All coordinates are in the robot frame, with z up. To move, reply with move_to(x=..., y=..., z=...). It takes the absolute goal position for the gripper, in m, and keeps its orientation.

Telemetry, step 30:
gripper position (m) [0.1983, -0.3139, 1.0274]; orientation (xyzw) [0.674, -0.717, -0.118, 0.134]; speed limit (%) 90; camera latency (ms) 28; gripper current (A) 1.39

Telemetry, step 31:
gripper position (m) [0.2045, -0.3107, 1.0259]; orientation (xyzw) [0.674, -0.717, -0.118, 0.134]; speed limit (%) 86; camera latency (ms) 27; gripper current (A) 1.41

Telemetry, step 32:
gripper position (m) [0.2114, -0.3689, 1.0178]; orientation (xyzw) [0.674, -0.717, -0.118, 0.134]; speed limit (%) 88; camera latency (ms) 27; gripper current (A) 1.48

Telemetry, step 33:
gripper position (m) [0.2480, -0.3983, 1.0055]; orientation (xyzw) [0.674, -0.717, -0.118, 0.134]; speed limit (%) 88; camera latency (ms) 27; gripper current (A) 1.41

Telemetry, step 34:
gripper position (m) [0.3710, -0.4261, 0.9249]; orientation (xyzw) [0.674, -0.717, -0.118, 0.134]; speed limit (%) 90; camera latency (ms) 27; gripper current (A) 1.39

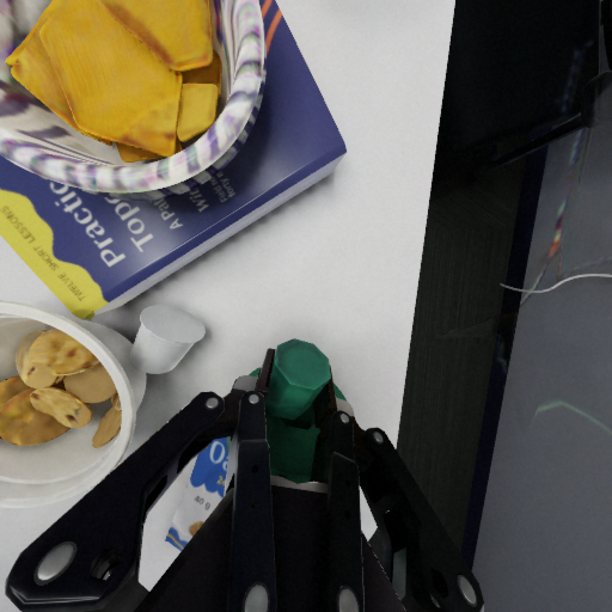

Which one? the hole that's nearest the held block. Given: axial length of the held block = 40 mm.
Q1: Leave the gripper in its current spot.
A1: move_to(x=0.3710, y=-0.4261, z=0.9249)
